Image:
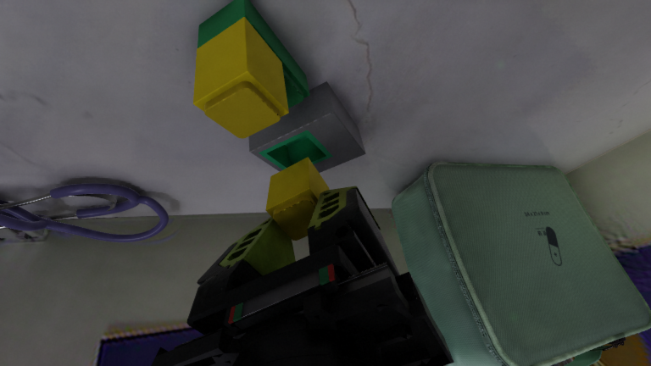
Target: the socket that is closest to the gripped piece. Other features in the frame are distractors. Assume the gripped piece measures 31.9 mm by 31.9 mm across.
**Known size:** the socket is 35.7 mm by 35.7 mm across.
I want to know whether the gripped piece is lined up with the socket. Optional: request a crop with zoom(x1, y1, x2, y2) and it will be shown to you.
zoom(210, 120, 370, 280)
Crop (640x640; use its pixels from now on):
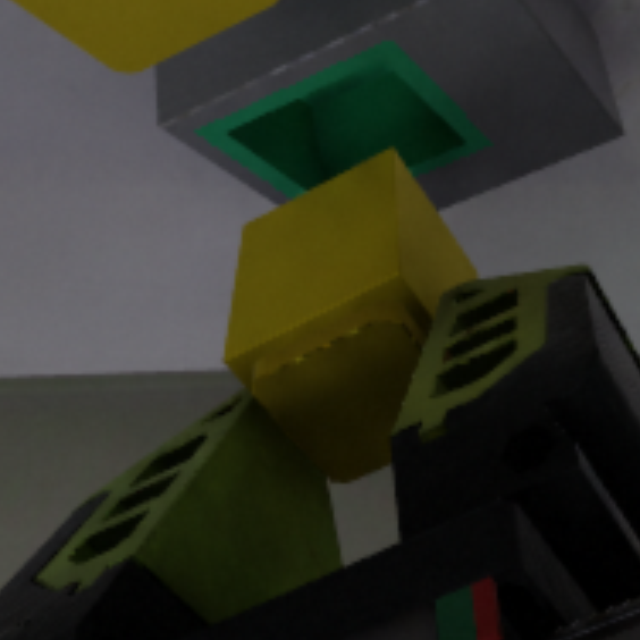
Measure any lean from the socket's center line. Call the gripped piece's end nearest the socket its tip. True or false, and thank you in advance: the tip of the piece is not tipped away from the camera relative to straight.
False
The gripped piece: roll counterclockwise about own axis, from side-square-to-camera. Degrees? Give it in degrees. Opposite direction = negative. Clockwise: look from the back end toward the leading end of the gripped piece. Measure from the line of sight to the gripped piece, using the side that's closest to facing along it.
31.1
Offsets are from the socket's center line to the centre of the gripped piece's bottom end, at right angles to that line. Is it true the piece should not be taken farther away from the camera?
No
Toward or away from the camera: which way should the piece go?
Away from the camera
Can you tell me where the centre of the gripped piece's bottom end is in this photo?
(362, 249)
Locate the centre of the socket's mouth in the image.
(351, 138)
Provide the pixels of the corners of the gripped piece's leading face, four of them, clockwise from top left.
(241, 225), (392, 146), (478, 271), (335, 341)
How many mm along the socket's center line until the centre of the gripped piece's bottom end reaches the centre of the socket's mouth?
28.4 mm
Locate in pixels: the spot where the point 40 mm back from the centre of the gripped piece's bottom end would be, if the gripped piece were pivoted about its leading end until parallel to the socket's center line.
(392, 453)
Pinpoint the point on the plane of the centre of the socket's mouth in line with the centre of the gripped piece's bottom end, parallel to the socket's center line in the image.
(344, 124)
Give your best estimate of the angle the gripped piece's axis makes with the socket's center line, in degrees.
27.9°
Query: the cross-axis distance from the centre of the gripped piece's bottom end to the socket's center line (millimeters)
5.1 mm
